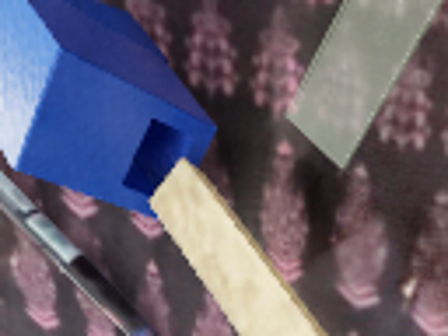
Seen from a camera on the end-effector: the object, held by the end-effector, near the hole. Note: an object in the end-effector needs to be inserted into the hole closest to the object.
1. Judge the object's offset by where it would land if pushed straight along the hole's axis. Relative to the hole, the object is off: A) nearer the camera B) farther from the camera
B

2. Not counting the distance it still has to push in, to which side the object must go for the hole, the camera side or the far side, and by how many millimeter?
To the camera side, 9 mm.

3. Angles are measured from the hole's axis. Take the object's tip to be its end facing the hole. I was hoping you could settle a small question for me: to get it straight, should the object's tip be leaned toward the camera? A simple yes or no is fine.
Yes

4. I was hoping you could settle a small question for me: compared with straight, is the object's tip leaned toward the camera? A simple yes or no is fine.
No

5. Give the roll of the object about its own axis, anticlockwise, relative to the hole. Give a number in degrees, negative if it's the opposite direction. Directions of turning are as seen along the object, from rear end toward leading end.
-12

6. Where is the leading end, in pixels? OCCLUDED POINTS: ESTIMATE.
(176, 188)

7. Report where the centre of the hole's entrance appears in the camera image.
(158, 161)

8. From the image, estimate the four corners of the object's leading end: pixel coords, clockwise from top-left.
(181, 156), (205, 174), (171, 217), (147, 201)

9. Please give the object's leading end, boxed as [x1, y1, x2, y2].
[147, 156, 205, 217]

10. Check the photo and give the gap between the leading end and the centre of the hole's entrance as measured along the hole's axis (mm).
3 mm

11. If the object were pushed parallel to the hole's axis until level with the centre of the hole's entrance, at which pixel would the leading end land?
(172, 183)

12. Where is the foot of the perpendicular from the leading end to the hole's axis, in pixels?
(161, 167)
